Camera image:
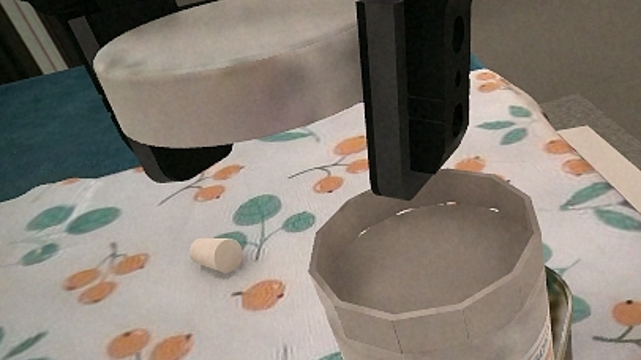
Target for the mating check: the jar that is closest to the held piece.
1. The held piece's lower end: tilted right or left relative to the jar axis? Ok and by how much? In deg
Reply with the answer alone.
2° left

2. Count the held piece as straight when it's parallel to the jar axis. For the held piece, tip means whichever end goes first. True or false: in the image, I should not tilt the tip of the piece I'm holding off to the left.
True

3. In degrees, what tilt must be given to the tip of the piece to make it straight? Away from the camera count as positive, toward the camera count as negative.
+3°

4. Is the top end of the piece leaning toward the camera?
No

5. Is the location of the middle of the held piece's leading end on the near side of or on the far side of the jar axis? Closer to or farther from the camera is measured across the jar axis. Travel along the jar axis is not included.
Far side

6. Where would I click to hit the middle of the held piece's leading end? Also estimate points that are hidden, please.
(266, 84)

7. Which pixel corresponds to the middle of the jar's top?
(423, 232)

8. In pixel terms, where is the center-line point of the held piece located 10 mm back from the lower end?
(250, 35)

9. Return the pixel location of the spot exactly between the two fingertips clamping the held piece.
(295, 167)

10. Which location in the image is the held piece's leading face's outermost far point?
(263, 49)

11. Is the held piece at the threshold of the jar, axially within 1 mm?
No

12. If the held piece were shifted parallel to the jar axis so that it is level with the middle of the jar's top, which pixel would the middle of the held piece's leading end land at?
(311, 206)
